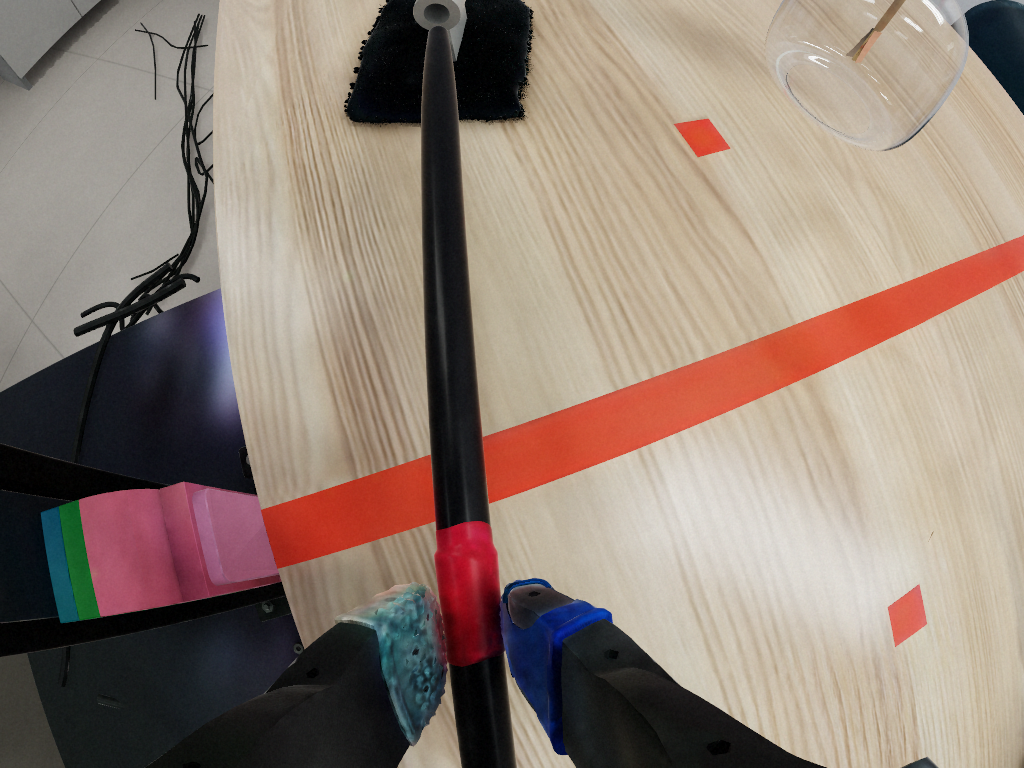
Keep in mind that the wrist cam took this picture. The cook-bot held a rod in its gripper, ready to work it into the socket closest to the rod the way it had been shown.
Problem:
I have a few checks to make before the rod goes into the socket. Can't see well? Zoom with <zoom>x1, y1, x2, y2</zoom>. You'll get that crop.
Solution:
<zoom>390, 0, 510, 120</zoom>
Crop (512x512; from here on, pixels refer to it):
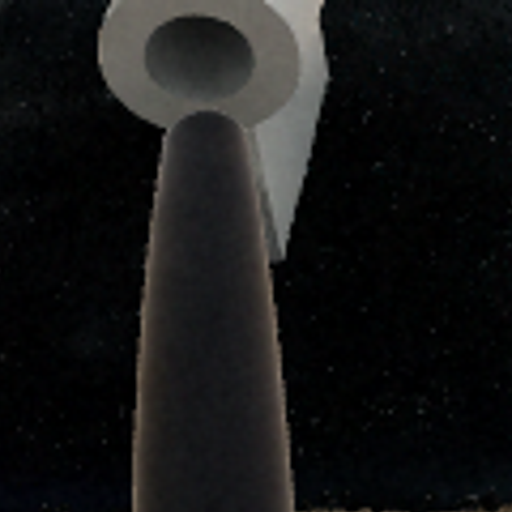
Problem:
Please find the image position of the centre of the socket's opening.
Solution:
x=198, y=58
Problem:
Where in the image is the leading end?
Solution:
x=205, y=131
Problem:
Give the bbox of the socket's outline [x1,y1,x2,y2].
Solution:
[143, 15, 254, 101]
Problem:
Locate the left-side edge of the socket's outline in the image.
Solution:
x=144, y=45
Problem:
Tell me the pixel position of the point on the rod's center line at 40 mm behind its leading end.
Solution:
x=208, y=394
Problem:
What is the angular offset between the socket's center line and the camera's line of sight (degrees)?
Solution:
35 degrees
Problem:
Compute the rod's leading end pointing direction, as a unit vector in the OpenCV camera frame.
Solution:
[-0.10, -0.94, 0.31]
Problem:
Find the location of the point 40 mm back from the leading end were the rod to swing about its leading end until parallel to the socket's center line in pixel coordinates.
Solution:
x=118, y=418
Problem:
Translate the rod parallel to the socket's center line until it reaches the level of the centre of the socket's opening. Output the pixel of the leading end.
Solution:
x=234, y=40
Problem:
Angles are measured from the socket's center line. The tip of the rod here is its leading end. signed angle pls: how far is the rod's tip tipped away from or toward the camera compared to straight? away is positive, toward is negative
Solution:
+6°
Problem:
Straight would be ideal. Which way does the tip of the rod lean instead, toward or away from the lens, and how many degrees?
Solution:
Away from the lens, 6°
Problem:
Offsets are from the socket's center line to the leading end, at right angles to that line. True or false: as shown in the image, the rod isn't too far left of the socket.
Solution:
True
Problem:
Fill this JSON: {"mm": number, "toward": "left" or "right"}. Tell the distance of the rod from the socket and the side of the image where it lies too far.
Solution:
{"mm": 2.7, "toward": "right"}
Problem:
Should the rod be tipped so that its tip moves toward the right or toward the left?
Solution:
Its tip should move toward the right.
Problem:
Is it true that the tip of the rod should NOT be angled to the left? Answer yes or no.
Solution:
yes
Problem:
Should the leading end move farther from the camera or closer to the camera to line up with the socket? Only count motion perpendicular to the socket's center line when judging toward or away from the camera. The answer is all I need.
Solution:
Farther
